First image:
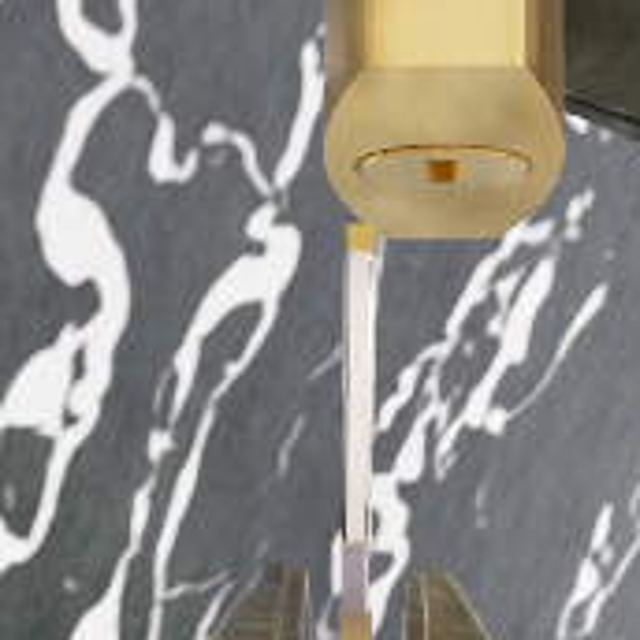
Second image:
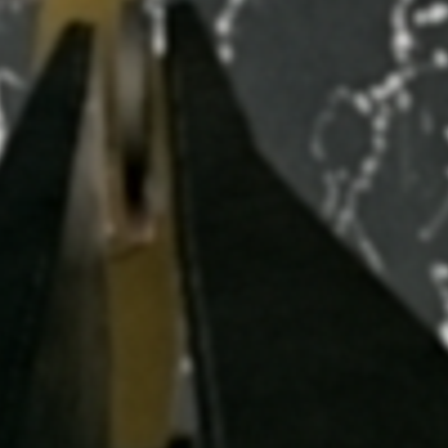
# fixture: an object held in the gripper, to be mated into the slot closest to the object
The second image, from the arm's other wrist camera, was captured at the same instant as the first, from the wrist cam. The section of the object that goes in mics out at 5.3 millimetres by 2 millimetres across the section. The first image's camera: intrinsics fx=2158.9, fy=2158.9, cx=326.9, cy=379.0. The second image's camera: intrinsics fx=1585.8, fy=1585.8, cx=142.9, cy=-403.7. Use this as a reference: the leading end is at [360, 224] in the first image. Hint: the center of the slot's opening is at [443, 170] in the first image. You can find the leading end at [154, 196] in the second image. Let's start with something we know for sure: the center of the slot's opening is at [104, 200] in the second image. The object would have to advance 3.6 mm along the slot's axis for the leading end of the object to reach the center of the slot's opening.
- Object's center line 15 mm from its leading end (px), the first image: [357, 452]
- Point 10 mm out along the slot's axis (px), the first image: [442, 320]
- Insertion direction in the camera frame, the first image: [0.01, -0.99, 0.13]
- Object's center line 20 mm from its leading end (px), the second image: [143, 153]
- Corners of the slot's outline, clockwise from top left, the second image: [90, 170], [112, 167], [118, 232], [95, 234]
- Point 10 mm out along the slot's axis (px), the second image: [96, 199]
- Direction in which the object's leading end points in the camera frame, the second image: [0.05, 0.52, 0.85]
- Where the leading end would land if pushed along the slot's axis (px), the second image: [155, 197]
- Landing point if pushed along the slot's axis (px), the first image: [361, 170]
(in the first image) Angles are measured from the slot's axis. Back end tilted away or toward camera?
away
